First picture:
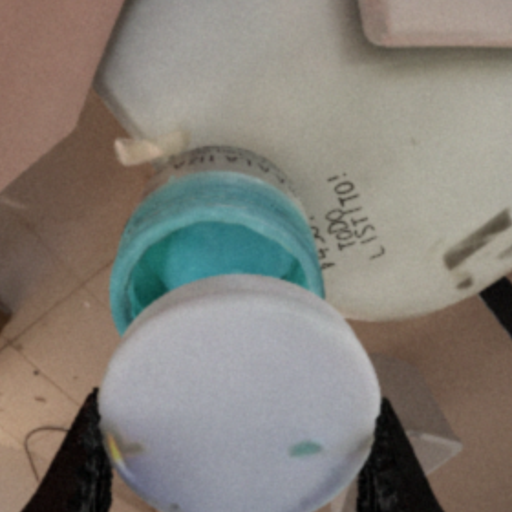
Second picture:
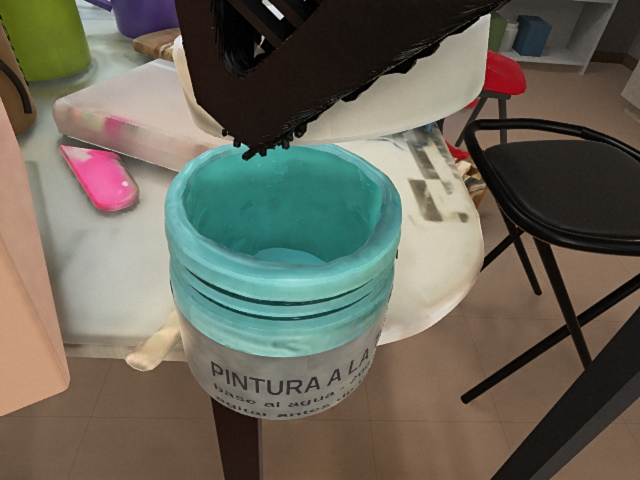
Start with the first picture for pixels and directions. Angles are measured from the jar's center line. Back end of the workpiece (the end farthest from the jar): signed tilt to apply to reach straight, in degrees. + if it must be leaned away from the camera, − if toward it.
13.0°

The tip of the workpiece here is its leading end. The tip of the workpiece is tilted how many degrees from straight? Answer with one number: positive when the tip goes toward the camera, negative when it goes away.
-13.0°

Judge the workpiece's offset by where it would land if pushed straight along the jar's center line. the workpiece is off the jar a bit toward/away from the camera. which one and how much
away, 7.8 mm

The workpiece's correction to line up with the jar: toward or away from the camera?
Toward

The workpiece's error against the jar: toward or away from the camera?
Away

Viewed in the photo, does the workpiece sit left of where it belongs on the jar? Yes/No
No

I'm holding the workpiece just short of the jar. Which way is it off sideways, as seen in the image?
Right.

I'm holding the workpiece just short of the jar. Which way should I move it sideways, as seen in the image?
Left.
